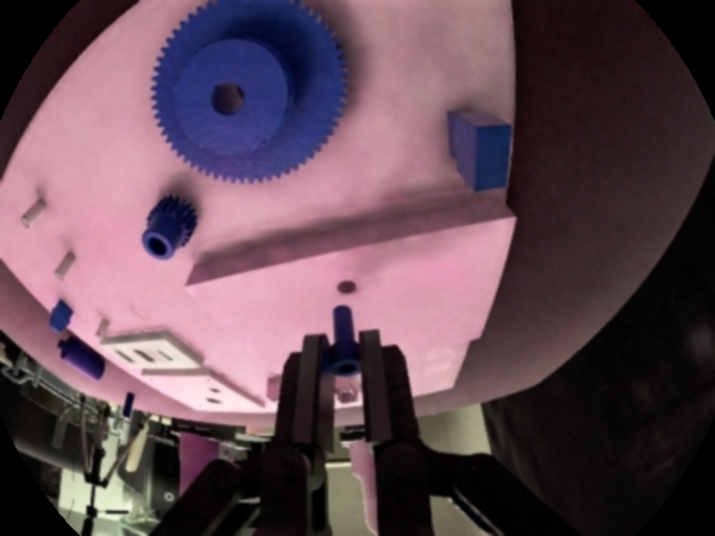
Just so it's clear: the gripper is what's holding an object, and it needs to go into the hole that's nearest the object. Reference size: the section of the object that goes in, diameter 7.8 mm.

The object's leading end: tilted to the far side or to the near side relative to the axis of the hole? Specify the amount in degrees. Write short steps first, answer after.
If it were straight, the object would be seen about 55° from end-on
It's seen about 48° from end-on
Its back end leans 55 - 48 = 7° to the near side, so its leading end points to the far side
So: 7 deg to the far side

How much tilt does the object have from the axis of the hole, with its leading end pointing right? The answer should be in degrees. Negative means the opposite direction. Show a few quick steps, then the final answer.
Leading end at [342, 310]
20 mm back along its center line: [345, 352]
If it were straight, that would be at [345, 356]
The difference has a component of 0.9 px right
At about 2.83 px/mm, that's 0.9 / 2.83 = 0.3 mm
Its back end leans asin(0.3 / 20) = 1° that way, so its leading end points left
So: -1

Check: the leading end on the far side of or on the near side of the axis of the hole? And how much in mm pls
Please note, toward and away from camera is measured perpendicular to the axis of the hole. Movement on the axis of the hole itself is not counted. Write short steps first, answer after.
Leading end at [342, 310], hole at [347, 287]
Gap along the axis ≈ 12.2 mm
Pushed straight in, it lands at [340, 287]
Its miss has a component of 0.4 px to the near side
Scale that way ≈ 1.49 px/mm
Offset = 0.4 / 1.49 = 0.3 mm
So: 0.3 mm to the near side
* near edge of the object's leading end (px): [341, 304]
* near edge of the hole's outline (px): [346, 281]
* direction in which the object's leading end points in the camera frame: [-0.10, -0.62, 0.78]
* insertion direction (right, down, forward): [-0.09, -0.71, 0.69]
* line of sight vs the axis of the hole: 50 deg
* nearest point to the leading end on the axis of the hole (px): [349, 310]
